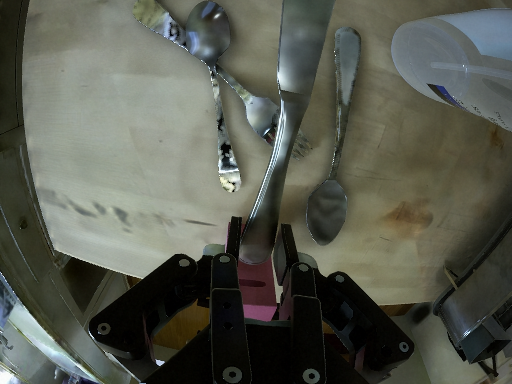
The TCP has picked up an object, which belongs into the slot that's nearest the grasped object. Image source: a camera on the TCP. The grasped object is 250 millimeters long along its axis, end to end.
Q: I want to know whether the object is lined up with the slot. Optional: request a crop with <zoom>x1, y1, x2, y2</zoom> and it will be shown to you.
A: <zoom>130, 110, 350, 330</zoom>
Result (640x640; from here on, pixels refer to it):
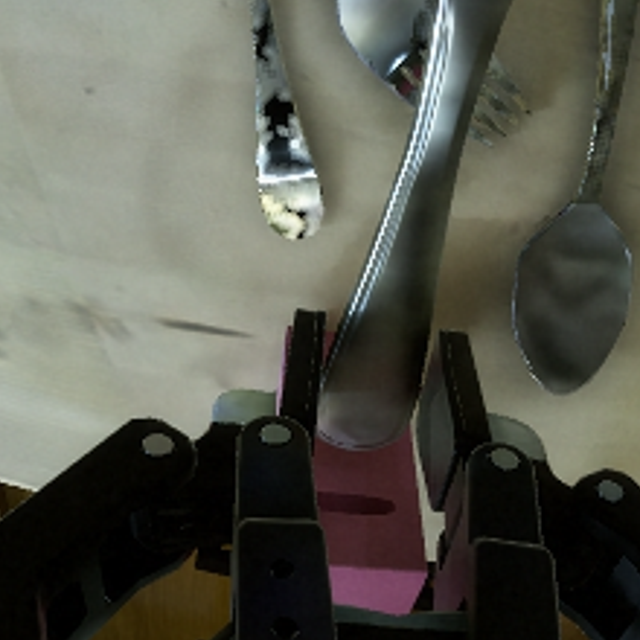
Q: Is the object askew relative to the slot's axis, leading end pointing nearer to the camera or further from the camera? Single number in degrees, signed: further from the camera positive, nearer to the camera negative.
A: 11
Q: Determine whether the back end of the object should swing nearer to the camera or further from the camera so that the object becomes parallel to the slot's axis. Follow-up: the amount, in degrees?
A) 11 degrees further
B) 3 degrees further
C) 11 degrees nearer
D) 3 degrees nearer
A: A
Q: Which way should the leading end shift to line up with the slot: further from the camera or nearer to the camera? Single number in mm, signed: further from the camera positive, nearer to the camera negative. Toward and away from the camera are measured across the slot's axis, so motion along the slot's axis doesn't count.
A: -6.9
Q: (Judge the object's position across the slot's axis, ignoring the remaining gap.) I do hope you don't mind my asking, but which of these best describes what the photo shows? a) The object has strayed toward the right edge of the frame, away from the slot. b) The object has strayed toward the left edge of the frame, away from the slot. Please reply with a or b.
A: b
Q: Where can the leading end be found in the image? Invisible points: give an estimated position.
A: (353, 445)
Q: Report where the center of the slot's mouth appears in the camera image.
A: (346, 503)
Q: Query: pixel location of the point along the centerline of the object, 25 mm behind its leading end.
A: (368, 386)
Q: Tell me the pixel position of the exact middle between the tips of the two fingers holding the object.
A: (372, 356)
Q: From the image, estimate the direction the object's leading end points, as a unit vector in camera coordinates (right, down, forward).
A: [-0.16, 0.76, 0.63]
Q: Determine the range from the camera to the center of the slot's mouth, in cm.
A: 18.4 cm
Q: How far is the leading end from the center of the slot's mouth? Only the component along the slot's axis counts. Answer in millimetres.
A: 14.9 mm
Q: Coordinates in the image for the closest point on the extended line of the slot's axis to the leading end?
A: (356, 467)
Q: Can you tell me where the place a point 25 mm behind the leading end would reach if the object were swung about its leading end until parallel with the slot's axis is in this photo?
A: (371, 372)
